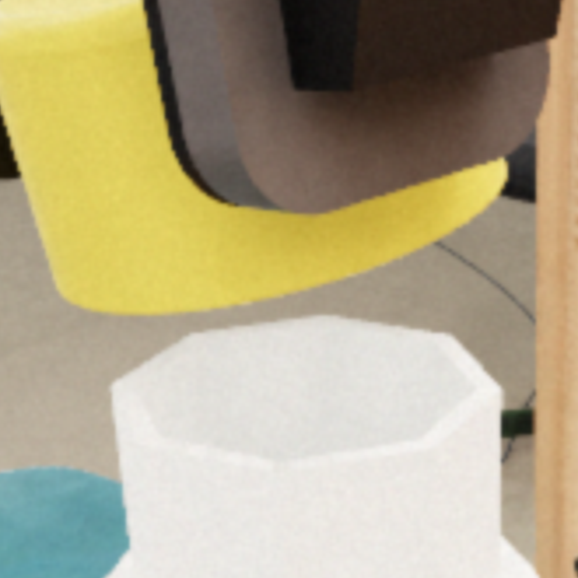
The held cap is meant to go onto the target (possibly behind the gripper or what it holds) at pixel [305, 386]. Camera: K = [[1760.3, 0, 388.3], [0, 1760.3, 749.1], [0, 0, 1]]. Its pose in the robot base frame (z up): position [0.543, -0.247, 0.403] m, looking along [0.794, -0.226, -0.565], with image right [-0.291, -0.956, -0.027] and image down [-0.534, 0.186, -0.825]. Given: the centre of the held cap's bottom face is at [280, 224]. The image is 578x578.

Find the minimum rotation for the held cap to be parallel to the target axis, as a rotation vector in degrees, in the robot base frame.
[10, -5, 0]
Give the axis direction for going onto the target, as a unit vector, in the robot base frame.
[0.00, 0.00, -1.00]
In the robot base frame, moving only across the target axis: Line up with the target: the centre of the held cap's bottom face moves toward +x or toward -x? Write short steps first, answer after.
Move to the right ≈ 1.0 mm, along [-0.23, -0.97, 0.00]
Move further from the camera ≈ -8.8 mm, along [0.97, -0.23, 0.00]
x: 1.0 × -0.23 + -8.8 × 0.97 = -8.8 mm
=> -x
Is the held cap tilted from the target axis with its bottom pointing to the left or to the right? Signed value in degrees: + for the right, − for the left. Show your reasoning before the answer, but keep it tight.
Bottom at [280, 224]
10 mm back along its center line: [240, 72]
If it were straight, that would be at [270, 69]
The difference has a component of 29.9 px to the left
At about 15.64 px/mm, that's 29.9 / 15.64 = 1.9 mm
Its rear end leans asin(1.9 / 10) = 11° that way, so its bottom points to the right
=> 11
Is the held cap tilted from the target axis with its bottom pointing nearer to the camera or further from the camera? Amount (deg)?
nearer, 2°
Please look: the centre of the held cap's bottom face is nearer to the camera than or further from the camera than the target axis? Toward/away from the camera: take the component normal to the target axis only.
further
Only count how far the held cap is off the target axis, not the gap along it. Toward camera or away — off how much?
8.8 mm away from the camera.
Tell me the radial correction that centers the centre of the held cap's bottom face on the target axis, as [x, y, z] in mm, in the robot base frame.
[-8.8, 1.0, 0.0]
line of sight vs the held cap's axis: 75°
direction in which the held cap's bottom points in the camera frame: [0.22, 0.82, 0.53]
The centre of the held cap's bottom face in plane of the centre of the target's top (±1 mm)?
no
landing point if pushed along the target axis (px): [287, 337]
